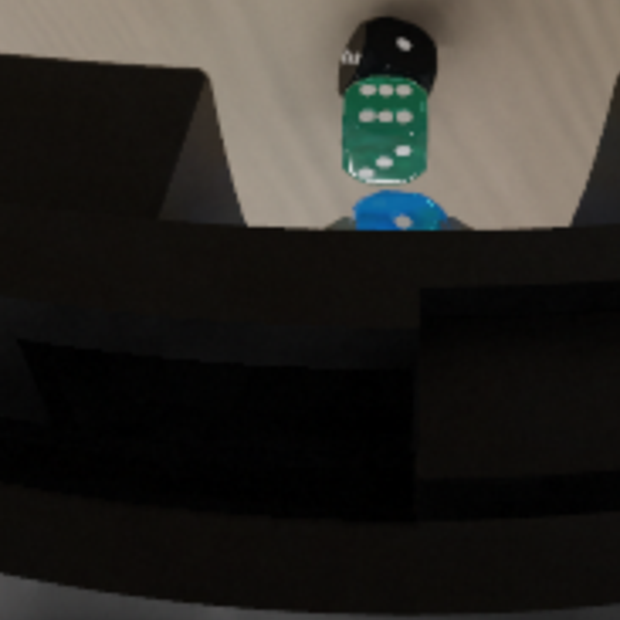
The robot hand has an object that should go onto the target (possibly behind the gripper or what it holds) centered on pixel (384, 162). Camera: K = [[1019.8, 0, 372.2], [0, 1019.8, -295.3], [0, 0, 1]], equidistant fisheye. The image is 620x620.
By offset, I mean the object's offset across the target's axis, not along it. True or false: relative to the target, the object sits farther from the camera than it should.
True
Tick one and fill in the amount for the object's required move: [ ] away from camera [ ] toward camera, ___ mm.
Toward camera, 2.6 mm
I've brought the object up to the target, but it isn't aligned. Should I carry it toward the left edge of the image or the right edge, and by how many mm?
The left edge, 1.9 mm
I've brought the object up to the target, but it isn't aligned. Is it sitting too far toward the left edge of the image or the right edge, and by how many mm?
The right edge, 1.9 mm
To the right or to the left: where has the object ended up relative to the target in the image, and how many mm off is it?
To the right, 1.9 mm
